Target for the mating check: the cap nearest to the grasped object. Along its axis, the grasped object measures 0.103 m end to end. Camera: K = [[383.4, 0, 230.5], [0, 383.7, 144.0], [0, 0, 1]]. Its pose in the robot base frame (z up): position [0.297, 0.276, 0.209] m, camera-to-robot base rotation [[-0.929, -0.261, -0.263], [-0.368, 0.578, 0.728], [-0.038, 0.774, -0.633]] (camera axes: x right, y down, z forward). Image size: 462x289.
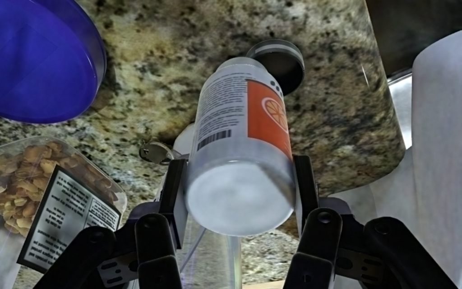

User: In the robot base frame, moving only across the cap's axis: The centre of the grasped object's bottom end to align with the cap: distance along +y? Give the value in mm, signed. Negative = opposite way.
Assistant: -8.2

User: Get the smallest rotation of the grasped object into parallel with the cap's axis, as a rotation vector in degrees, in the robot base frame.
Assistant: [-11, -4, 0]

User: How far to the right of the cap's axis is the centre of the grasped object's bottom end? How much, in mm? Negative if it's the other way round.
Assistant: -21.0

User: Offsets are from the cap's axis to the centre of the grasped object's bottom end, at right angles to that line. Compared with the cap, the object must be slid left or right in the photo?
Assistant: Right

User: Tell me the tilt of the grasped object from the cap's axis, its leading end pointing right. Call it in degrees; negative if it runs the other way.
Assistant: -1

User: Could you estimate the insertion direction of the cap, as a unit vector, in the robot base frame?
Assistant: [0.00, 0.00, -1.00]

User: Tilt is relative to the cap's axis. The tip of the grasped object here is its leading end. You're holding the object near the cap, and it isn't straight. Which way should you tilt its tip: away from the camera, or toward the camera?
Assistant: toward

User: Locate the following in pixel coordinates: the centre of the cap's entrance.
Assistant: (274, 76)

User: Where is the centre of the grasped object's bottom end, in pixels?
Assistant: (241, 83)

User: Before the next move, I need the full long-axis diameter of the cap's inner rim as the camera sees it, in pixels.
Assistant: 58

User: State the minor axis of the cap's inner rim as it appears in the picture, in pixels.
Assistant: 44

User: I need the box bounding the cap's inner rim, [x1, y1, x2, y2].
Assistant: [245, 53, 302, 97]

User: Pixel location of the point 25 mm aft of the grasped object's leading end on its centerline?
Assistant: (241, 104)

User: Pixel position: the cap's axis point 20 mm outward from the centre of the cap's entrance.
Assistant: (275, 97)

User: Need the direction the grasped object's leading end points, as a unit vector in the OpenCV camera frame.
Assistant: [0.03, -0.63, 0.78]

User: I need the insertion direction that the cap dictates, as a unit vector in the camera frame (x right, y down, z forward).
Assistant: [0.04, -0.77, 0.63]

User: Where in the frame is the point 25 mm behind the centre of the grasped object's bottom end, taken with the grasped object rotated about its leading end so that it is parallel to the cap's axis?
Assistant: (240, 111)

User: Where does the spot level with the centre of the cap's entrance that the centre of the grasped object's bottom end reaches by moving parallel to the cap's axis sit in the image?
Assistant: (241, 76)

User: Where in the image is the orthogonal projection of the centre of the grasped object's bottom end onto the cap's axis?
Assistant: (274, 83)

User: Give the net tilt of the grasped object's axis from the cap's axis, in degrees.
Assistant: 12
